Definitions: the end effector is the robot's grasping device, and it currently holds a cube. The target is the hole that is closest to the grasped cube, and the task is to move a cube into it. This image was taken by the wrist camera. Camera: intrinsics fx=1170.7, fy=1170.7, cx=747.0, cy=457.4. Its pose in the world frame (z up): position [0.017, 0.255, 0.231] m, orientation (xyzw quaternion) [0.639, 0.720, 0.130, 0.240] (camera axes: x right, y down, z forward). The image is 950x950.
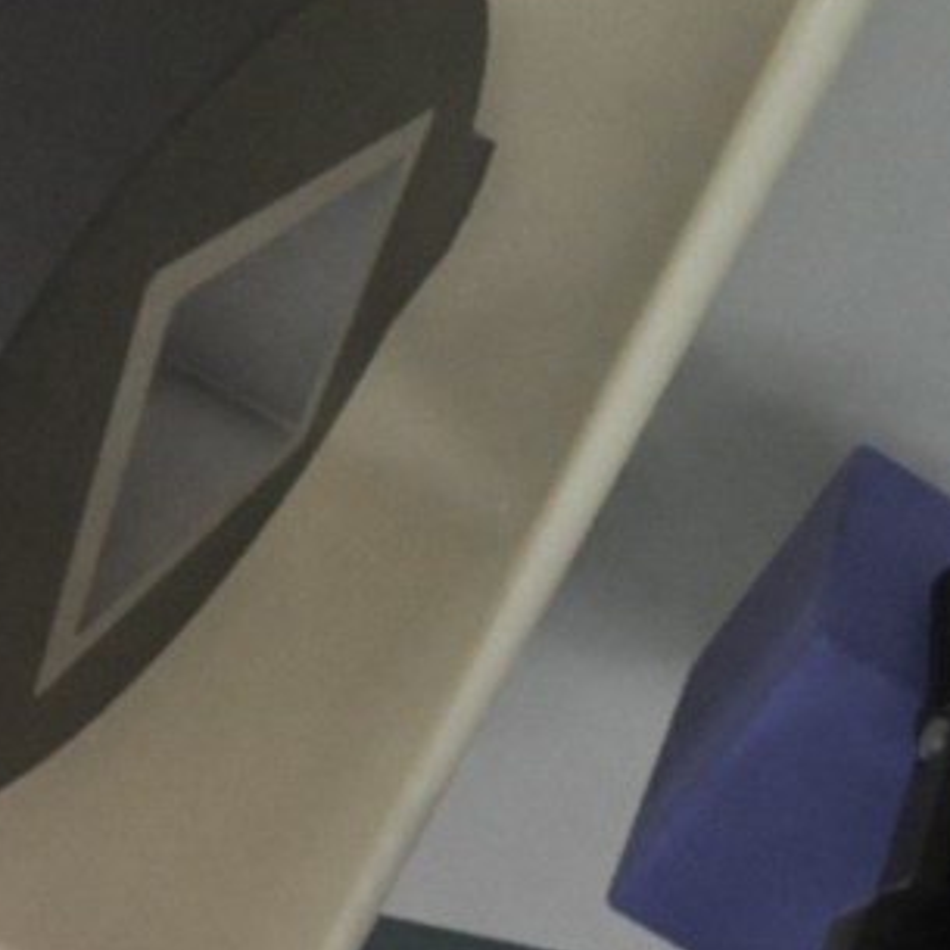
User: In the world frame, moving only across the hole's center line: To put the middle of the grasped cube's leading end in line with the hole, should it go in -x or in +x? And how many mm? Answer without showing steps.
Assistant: 1 mm -x
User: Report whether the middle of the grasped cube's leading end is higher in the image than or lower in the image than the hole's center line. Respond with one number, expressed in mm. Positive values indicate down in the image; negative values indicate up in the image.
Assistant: 0
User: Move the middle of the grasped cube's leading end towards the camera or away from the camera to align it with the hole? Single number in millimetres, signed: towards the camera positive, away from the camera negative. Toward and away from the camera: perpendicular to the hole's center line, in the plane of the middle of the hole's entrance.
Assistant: 2
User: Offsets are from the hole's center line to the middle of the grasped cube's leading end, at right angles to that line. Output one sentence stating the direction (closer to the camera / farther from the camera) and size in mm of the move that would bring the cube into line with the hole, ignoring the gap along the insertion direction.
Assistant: Move it 2 mm closer to the camera.
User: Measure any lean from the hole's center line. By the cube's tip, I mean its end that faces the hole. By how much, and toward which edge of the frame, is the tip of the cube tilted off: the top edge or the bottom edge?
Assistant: 2° toward the top edge
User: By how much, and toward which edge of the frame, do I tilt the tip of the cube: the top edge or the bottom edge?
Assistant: 2° toward the bottom edge
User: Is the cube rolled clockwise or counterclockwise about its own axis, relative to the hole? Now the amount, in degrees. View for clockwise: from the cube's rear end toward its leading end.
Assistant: 4° clockwise
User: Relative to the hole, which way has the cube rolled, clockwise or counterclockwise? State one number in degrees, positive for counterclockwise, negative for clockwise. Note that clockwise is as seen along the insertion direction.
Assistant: -4
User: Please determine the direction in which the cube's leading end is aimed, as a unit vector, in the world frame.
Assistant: [-0.44, -0.90, -0.03]
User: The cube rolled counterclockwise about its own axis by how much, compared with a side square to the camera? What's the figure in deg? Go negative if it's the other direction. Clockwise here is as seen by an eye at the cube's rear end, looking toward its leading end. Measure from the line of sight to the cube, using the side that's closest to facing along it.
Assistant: 35
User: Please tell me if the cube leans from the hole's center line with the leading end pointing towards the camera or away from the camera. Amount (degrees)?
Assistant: 1° away
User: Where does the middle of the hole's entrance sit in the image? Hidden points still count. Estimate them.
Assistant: (249,383)
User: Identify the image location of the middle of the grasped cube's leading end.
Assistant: (738,655)
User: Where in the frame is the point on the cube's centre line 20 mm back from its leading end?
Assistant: (845,720)
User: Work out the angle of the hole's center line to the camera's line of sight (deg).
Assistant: 75
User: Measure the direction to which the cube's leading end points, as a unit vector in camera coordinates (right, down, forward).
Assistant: [-0.84, -0.53, -0.09]
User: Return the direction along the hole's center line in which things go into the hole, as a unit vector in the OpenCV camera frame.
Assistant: [-0.86, -0.50, -0.11]
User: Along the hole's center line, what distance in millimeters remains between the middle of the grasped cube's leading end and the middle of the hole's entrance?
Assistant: 84 mm
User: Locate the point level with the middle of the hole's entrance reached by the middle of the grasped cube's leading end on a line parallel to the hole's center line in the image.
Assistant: (254,382)
